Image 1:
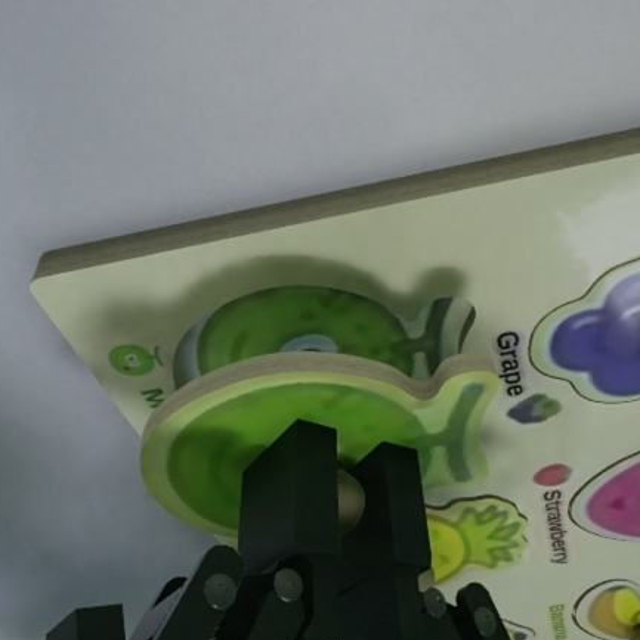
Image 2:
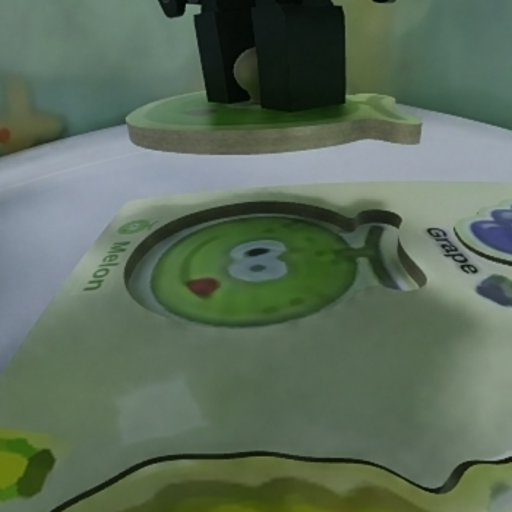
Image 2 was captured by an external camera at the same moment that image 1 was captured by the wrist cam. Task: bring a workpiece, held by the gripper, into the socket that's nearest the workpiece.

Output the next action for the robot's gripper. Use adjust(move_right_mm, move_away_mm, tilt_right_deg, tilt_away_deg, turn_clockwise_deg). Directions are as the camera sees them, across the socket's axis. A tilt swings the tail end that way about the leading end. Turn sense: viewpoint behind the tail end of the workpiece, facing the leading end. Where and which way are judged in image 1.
adjust(0.6, 12.4, -4, -4, 0)

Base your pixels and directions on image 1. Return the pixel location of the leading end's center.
(334, 438)

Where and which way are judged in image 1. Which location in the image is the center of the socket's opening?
(336, 377)

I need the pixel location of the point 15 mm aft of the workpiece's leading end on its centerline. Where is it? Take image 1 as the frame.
(342, 518)

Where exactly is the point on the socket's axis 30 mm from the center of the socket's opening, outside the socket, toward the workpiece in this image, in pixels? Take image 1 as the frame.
(339, 507)

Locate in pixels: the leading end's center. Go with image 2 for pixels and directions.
(280, 117)

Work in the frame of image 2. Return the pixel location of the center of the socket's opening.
(280, 242)

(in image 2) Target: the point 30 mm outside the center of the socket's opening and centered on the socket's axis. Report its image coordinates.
(269, 94)

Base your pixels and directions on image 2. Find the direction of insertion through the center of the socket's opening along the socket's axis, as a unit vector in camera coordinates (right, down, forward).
[0.11, 0.85, 0.52]

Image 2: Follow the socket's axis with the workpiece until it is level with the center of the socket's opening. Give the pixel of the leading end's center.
(286, 220)

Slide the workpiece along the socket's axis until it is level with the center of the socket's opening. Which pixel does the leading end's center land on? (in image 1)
(332, 336)

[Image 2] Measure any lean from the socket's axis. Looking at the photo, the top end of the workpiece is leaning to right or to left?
right

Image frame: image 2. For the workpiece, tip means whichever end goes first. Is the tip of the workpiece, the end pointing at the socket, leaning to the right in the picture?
No
